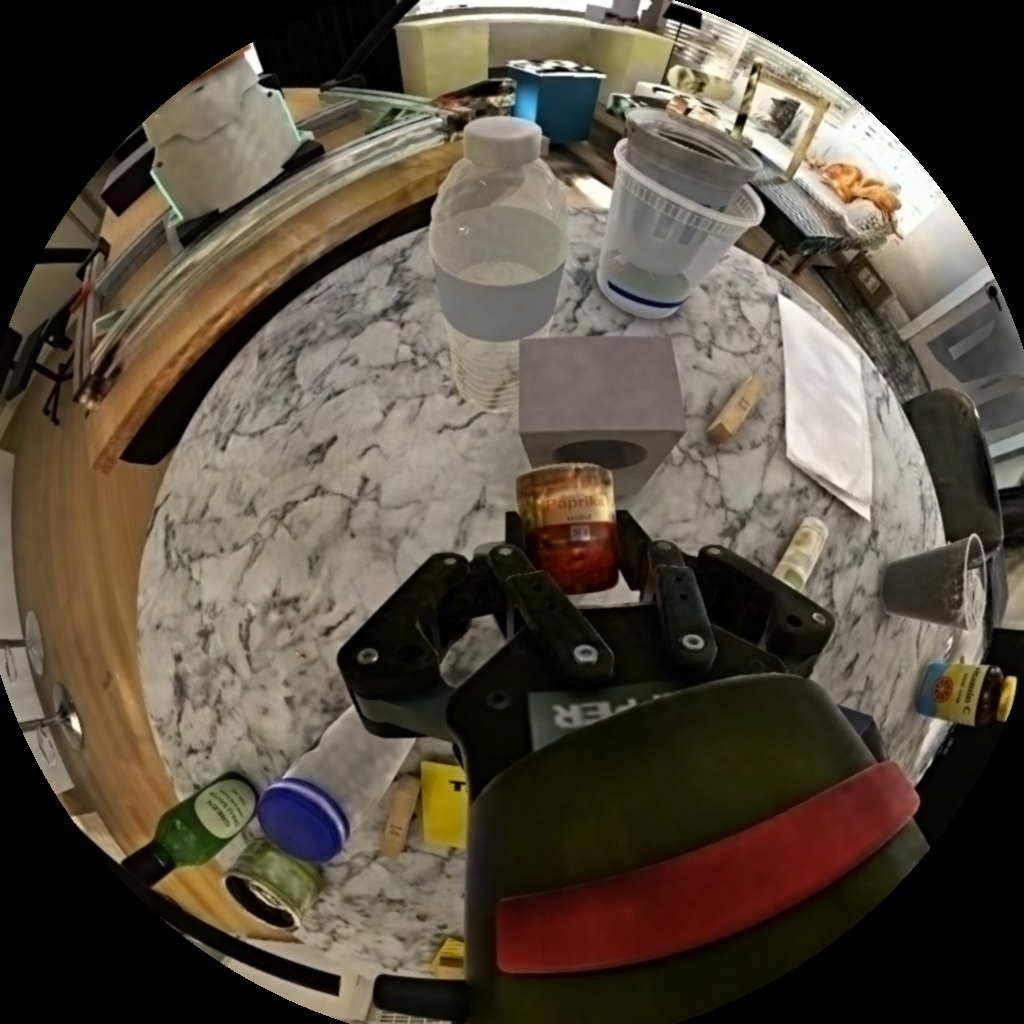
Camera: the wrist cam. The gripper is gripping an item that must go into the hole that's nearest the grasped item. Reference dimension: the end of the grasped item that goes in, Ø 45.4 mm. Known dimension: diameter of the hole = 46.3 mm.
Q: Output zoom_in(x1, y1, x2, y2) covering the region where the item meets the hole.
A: zoom_in(410, 400, 750, 740)
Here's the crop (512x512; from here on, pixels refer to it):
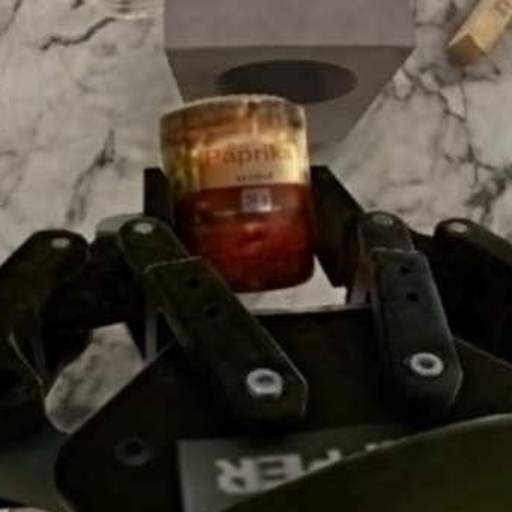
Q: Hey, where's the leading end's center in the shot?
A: (229, 108)
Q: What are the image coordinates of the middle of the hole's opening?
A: (284, 85)
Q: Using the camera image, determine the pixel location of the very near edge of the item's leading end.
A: (225, 92)
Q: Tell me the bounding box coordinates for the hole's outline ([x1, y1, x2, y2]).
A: [210, 59, 358, 106]
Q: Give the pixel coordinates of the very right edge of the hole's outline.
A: (358, 84)
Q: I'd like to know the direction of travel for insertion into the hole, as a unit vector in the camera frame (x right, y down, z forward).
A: [0.02, -0.99, 0.16]
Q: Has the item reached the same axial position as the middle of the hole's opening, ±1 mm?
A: No
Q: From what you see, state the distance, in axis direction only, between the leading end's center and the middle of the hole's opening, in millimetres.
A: 7.2 mm
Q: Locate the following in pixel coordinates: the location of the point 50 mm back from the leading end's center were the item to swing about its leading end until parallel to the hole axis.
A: (230, 273)
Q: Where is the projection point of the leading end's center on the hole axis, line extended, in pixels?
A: (285, 108)
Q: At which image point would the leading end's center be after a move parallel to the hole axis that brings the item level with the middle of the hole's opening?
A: (229, 86)
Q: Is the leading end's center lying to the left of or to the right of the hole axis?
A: Left
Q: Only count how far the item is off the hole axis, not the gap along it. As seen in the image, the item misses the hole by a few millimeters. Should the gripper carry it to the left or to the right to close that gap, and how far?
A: To the right, 17.4 mm
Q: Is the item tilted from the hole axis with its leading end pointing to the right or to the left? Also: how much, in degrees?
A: Left, 4°
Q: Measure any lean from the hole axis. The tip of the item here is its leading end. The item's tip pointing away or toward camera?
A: toward
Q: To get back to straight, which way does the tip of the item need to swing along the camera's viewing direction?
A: Away from the camera
